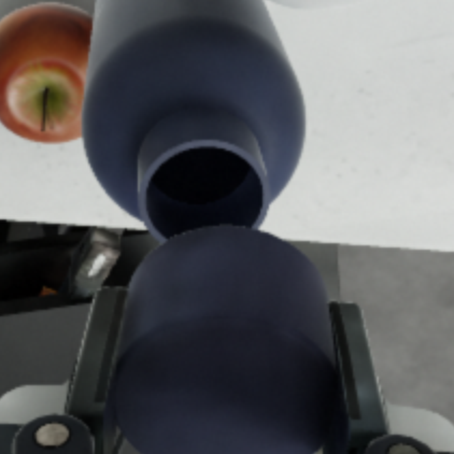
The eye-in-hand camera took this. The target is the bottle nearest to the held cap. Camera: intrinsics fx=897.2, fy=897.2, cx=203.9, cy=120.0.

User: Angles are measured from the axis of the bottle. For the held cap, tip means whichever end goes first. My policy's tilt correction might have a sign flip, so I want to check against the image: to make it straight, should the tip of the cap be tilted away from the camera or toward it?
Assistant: The tip should be tilted away from the camera.
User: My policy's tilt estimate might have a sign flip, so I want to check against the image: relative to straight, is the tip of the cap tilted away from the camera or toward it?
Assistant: The tip is tilted toward the camera.
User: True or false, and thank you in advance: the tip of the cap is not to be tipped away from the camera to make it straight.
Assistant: False
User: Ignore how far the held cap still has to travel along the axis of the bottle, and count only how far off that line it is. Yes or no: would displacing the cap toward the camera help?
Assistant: No
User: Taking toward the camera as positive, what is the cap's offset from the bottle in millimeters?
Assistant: 9.2 mm
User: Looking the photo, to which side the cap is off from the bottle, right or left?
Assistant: Right
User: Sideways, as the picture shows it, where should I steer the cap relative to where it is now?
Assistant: Further left
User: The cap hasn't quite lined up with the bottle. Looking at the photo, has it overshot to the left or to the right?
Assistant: It has overshot to the right.
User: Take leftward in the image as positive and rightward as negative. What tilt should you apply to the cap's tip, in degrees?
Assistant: 7°
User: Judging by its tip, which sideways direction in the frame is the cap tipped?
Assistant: Right
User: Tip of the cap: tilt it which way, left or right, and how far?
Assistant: 7° to the left
